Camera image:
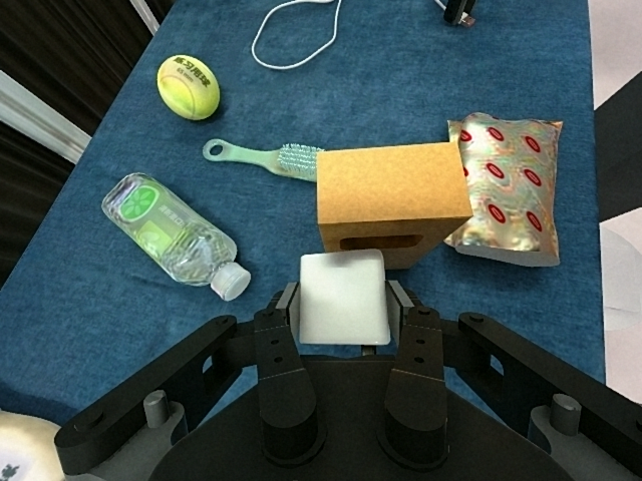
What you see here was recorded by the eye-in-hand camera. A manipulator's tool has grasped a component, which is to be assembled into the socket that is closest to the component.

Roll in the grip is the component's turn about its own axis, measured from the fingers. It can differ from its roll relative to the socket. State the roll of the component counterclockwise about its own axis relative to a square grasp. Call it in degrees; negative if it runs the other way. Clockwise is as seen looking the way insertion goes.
14

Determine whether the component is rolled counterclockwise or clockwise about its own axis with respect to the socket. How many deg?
13° counterclockwise

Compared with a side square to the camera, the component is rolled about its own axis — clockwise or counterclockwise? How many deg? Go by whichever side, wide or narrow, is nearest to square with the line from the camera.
13° counterclockwise

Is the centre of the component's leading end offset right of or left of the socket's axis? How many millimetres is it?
24 mm left

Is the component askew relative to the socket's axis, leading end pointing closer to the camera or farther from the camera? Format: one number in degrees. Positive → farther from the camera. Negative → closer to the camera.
0

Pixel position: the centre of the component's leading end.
[342, 256]

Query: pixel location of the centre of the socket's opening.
[379, 243]

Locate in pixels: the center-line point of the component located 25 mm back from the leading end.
[343, 296]

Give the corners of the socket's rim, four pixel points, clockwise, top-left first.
[339, 238], [426, 234], [414, 247], [340, 250]

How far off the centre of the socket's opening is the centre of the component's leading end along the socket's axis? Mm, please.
8 mm

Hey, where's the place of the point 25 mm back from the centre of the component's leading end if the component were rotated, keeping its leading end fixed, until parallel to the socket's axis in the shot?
[343, 296]
